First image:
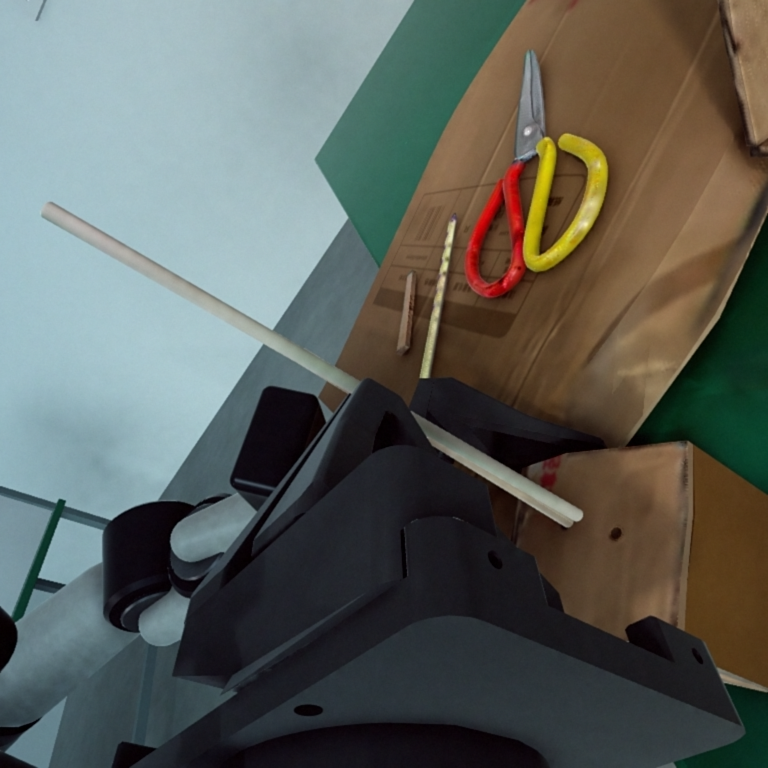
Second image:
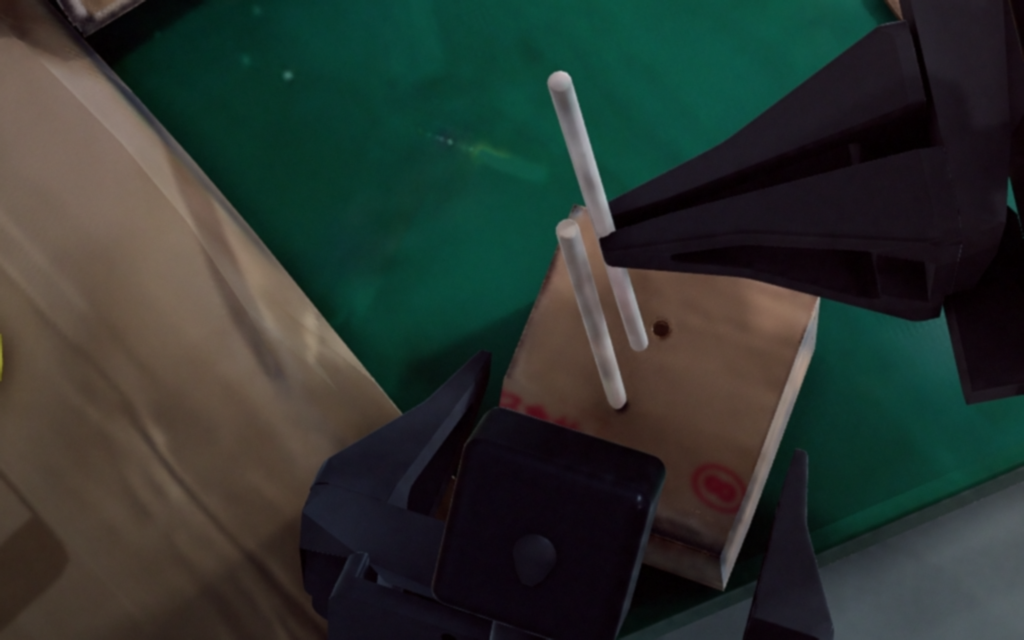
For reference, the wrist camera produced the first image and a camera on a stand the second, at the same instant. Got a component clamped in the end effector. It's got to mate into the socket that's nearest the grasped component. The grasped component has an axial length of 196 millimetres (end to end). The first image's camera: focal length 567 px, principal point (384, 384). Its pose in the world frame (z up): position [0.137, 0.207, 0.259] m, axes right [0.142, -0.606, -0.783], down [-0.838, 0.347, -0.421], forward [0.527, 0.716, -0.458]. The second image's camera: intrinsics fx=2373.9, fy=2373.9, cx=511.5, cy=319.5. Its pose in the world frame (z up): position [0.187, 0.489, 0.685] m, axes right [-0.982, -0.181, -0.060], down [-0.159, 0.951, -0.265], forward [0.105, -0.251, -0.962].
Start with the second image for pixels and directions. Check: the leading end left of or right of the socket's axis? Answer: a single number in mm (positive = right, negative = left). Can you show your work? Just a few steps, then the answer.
Leading end at (639, 343), socket at (660, 328)
Gap along the axis ≈ 11.2 mm
Pushed straight in, it lands at (639, 354)
Its miss has a component of 21.7 px left
Scale that way ≈ 3.75 px/mm
Offset = 21.7 / 3.75 = 5.8 mm
=> -5.8
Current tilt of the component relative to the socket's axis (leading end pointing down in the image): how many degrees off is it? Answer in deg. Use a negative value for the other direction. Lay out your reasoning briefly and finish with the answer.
Leading end at (639, 343)
50 mm back along its center line: (623, 292)
If it were straight, that would be at (637, 290)
The difference has a component of 1.8 px down in the image
At about 3.97 px/mm, that's 1.8 / 3.97 = 0.5 mm
Its back end leans asin(0.5 / 50) = 1° that way, so its leading end points up in the image
=> -1
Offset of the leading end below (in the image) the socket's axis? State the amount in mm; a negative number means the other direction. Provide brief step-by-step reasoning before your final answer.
Leading end at (639, 343), socket at (660, 328)
Gap along the axis ≈ 11.2 mm
Pushed straight in, it lands at (639, 354)
Its miss has a component of 25.1 px down in the image
Scale that way ≈ 3.62 px/mm
Offset = 25.1 / 3.62 = 6.9 mm
=> 6.9
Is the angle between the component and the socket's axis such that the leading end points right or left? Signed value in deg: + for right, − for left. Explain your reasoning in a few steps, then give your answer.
Leading end at (639, 343)
50 mm back along its center line: (623, 292)
If it were straight, that would be at (637, 290)
The difference has a component of 13.8 px left
At about 4.14 px/mm, that's 13.8 / 4.14 = 3.3 mm
Its back end leans asin(3.3 / 50) = 4° that way, so its leading end points right
=> 4
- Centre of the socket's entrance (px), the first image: (616, 533)
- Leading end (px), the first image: (578, 516)
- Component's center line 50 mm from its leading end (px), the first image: (484, 461)
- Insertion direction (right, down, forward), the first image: [0.78, 0.42, 0.46]
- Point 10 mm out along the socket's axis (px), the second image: (660, 318)
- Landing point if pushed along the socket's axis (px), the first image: (597, 525)
